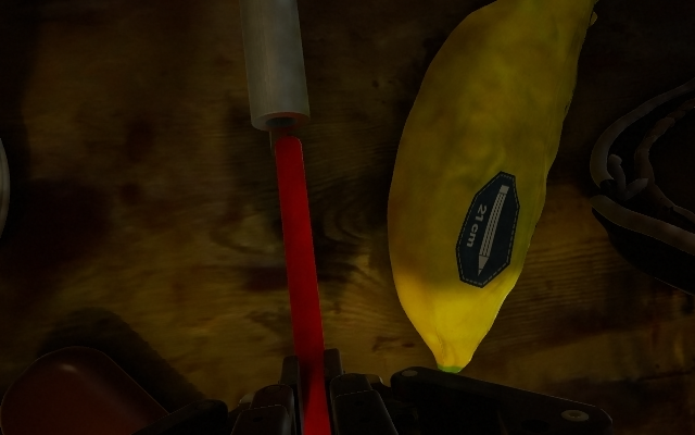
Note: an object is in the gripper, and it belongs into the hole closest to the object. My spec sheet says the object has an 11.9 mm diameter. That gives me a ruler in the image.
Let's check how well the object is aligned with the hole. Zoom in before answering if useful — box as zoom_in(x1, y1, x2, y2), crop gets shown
zoom_in(210, 90, 360, 240)
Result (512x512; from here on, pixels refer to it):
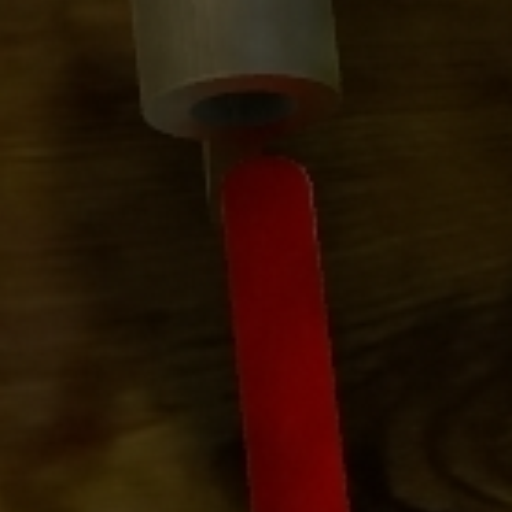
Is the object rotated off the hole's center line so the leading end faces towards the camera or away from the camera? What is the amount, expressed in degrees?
10° away
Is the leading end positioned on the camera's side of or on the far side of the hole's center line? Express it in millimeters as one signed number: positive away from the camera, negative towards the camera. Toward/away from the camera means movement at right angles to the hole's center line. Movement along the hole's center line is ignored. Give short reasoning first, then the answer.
Leading end at (264, 169), hole at (243, 109)
Gap along the axis ≈ 4.0 mm
Pushed straight in, it lands at (260, 140)
Its miss has a component of 32.2 px away from the camera
Scale that way ≈ 2.45 px/mm
Offset = 32.2 / 2.45 = 13.1 mm
=> 13.1
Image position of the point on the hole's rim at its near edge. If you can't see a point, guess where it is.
(241, 90)
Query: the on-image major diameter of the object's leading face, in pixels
83
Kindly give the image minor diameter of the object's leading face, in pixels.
37
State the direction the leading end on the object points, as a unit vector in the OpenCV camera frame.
[-0.13, -0.95, 0.27]
